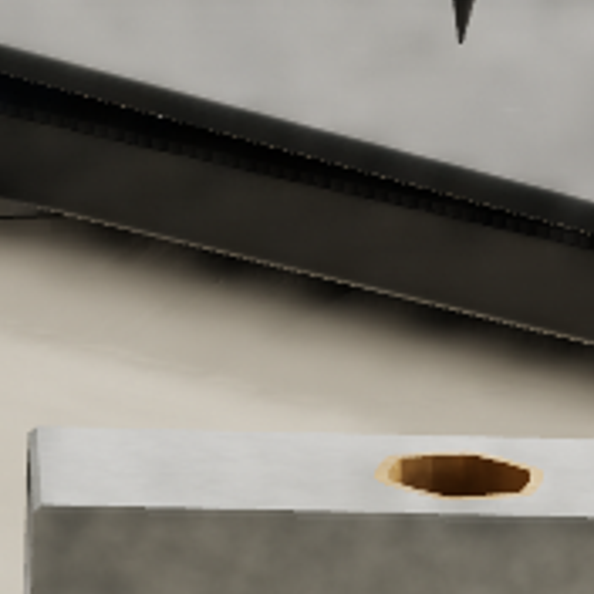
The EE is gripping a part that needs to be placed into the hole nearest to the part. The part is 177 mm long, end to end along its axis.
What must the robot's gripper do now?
Move the part 2 mm right and 7 mm away from the camera. Then guide it straight in.
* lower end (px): (460, 43)
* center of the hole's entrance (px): (459, 475)
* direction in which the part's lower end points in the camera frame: [-0.05, 0.94, 0.33]
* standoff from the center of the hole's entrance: 38 mm
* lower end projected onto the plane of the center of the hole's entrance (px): (431, 499)
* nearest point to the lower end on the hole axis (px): (488, 27)
